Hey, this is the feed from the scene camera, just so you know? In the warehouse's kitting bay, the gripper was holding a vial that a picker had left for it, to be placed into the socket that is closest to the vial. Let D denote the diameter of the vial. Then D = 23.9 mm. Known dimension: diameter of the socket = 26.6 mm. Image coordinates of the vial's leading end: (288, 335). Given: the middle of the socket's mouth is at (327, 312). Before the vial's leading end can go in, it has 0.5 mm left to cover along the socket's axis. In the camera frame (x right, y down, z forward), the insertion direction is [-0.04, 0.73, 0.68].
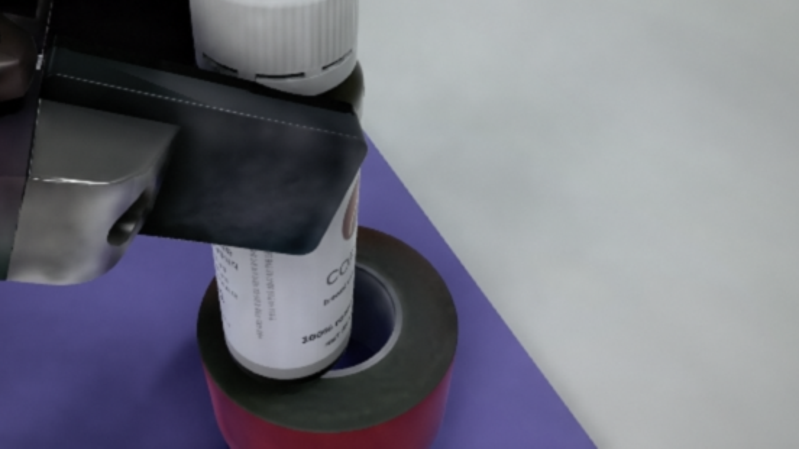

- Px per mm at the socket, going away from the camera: 4.0
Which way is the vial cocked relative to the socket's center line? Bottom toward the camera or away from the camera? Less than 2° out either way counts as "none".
none
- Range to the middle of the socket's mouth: 15.2 cm
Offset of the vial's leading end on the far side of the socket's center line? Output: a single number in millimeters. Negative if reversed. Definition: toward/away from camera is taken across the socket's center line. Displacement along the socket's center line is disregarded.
-5.5
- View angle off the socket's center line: 38°
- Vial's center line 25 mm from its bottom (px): (285, 249)
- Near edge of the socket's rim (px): (331, 370)
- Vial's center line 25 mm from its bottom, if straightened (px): (282, 247)
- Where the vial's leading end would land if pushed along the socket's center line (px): (288, 337)
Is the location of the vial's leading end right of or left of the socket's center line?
Left
